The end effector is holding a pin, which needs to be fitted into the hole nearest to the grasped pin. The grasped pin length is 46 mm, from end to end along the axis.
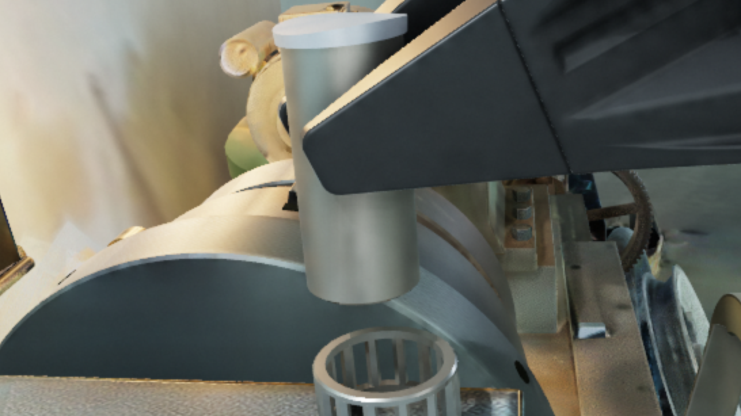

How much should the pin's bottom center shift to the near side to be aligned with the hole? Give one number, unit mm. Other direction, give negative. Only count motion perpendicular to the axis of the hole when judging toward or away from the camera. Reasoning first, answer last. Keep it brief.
Bottom at x=363, y=282, hole at x=383, y=359
Gap along the axis ≈ 11.5 mm
Pushed straight in, it lands at x=369, y=339
Its miss has a component of 21.2 px to the far side
Scale that way ≈ 2.86 px/mm
Offset = 21.2 / 2.86 = 7.4 mm
=> 7.4
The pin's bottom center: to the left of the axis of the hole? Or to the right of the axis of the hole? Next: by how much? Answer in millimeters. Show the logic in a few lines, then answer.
Bottom at x=363, y=282, hole at x=383, y=359
Gap along the axis ≈ 11.5 mm
Pushed straight in, it lands at x=369, y=339
Its miss has a component of 12.5 px left
Scale that way ≈ 5.72 px/mm
Offset = 12.5 / 5.72 = 2.2 mm
=> Left, 2.2 mm
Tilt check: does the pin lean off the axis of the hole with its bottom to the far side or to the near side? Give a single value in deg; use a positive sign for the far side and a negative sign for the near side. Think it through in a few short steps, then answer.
Bottom at x=363, y=282
30 mm back along its center line: x=348, y=115
If it were straight, that would be at x=347, y=116
The difference has a component of 1.1 px to the far side
At about 1.5 px/mm, that's 1.1 / 1.5 = 0.7 mm
Its top leans asin(0.7 / 30) = 1° that way, so its bottom points to the near side
=> -1
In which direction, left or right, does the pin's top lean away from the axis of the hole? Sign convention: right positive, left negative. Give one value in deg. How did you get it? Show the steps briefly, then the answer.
Bottom at x=363, y=282
30 mm back along its center line: x=348, y=115
If it were straight, that would be at x=347, y=116
The difference has a component of 1.0 px right
At about 6.1 px/mm, that's 1.0 / 6.1 = 0.2 mm
Its top leans asin(0.2 / 30) = 0° that way
=> 0
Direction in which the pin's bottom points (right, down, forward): [0.11, 0.94, 0.31]
